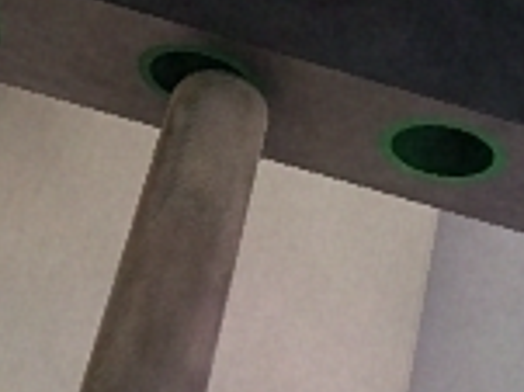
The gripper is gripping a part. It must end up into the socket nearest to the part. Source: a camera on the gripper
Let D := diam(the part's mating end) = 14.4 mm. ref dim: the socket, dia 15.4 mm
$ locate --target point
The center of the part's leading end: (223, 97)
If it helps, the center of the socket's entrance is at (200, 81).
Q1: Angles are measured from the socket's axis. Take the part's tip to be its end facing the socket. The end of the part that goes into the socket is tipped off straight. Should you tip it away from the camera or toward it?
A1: toward
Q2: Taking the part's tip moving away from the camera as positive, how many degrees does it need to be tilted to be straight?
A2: -14°
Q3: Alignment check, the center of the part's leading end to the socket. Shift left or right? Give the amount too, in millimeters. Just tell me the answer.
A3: 4 mm left
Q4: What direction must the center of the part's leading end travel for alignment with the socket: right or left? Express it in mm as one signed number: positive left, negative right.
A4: 4
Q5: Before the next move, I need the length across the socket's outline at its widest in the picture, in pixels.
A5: 106
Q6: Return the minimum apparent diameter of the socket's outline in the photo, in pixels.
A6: 52
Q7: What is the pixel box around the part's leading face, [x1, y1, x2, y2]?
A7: [177, 63, 268, 129]
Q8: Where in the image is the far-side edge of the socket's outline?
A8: (194, 105)
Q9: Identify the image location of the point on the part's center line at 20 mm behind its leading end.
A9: (194, 203)
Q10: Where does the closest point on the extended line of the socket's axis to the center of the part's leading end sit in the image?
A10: (198, 89)
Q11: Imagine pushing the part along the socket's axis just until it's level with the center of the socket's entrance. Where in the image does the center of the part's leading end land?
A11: (225, 90)
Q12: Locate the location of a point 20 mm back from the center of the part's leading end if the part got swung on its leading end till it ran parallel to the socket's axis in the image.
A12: (187, 219)
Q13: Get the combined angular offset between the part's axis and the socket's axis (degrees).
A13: 14
